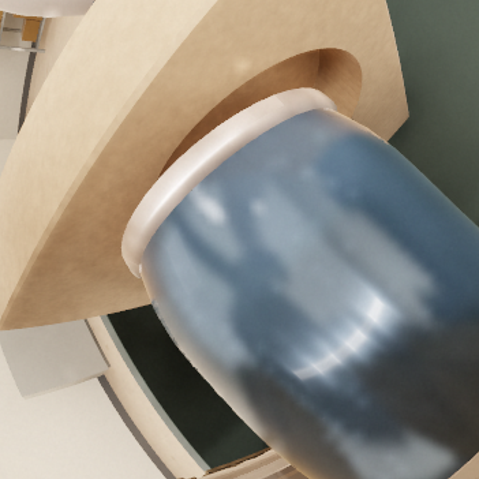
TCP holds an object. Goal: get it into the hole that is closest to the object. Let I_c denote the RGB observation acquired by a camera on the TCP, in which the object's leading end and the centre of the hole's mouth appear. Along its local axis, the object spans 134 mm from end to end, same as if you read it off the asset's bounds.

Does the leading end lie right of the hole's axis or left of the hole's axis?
Left
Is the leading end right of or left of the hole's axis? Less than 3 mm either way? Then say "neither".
Left
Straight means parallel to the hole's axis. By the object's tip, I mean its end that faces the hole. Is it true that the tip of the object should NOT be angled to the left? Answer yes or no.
yes
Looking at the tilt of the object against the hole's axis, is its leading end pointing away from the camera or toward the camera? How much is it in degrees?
Toward, 3 degrees
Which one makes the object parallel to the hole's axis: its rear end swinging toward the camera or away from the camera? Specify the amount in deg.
Toward, 3 degrees
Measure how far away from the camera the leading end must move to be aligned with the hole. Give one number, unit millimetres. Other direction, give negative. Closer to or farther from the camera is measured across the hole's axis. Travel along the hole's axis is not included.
+3.5
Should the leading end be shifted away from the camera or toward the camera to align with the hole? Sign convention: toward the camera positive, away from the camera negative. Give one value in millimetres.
-3.5
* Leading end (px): [236, 191]
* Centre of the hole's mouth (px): [269, 160]
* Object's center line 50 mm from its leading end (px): [412, 370]
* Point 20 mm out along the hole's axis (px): [332, 231]
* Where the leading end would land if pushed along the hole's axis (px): [230, 184]
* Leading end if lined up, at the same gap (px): [275, 167]
